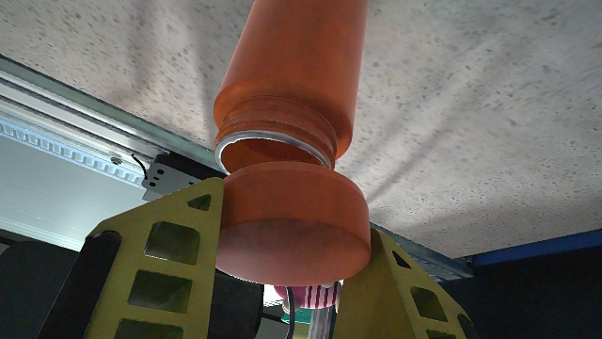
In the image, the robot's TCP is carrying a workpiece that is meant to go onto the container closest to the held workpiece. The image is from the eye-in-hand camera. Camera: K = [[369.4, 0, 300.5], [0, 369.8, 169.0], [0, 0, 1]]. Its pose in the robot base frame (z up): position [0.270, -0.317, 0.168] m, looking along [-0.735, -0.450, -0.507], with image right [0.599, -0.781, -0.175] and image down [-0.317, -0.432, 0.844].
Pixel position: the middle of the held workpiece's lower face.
[289, 206]
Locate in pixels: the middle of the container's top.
[271, 169]
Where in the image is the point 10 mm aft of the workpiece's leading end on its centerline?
[288, 234]
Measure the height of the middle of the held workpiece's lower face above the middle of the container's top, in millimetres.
12
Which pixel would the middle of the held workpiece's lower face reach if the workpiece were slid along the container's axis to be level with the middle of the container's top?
[296, 175]
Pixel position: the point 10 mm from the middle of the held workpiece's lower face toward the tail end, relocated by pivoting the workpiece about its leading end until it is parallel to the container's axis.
[283, 235]
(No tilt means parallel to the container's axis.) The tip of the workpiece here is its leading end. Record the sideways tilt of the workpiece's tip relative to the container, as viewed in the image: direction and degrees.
Left, 7.6°
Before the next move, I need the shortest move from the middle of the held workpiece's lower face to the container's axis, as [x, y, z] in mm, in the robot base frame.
[-4.1, 7.7, 0.0]
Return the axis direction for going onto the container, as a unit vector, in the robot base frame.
[0.00, 0.00, -1.00]
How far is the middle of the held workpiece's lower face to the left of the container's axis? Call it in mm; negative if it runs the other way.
-9
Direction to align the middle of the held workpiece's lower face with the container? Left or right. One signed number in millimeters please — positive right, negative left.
-9
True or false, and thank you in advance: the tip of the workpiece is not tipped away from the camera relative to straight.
False
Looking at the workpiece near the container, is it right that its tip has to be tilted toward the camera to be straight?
Yes
